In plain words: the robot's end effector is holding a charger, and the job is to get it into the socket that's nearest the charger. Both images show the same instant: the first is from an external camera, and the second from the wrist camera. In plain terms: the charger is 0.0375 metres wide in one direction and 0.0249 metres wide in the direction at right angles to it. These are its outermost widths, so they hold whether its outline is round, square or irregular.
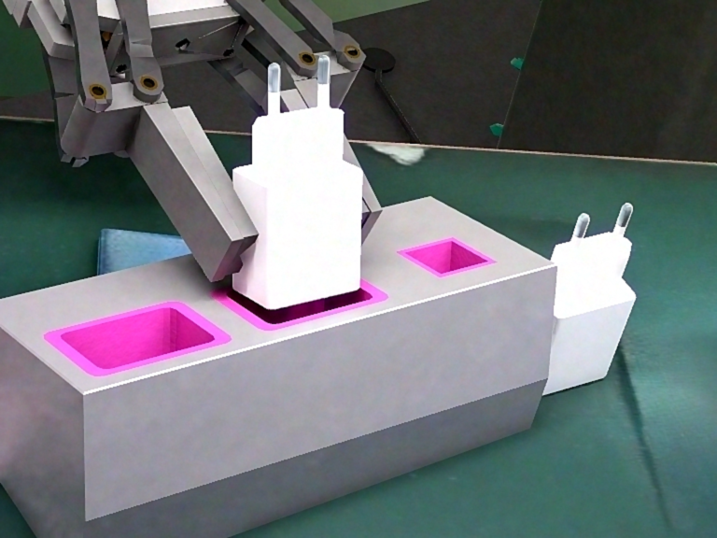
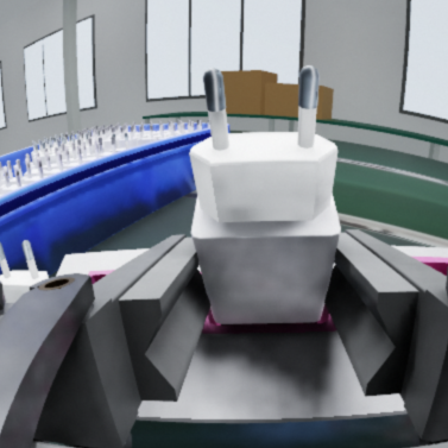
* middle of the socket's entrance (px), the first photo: [299, 295]
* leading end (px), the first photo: [296, 289]
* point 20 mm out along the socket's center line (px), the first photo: [301, 240]
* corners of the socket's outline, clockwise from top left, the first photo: [222, 292], [326, 266], [376, 297], [271, 325]
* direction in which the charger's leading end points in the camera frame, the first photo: [-0.02, 0.94, 0.35]
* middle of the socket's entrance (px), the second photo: [267, 290]
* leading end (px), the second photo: [267, 294]
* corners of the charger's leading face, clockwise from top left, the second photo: [217, 269], [315, 266], [322, 323], [213, 325]
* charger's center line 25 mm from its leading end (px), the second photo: [266, 247]
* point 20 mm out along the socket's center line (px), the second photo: [268, 251]
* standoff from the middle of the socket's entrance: 1.0 mm
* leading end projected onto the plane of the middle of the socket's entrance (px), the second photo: [267, 296]
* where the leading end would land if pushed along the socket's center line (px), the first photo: [295, 292]

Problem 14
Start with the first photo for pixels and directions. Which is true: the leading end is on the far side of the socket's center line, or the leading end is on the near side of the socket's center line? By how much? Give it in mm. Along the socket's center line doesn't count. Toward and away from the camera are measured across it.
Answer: 2.4 mm to the far side

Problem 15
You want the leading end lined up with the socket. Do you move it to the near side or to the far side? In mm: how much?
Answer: 2.4 mm to the near side

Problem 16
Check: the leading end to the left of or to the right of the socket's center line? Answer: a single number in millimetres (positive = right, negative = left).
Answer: -1.2

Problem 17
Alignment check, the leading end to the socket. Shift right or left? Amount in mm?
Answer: 1.2 mm right

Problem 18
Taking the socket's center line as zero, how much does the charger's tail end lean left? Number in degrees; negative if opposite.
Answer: +1

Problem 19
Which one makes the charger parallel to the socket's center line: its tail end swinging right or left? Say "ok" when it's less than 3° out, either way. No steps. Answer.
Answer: ok

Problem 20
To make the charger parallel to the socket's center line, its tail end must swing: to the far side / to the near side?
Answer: near side

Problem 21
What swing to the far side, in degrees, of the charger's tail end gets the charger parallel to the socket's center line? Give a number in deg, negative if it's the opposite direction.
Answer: -3
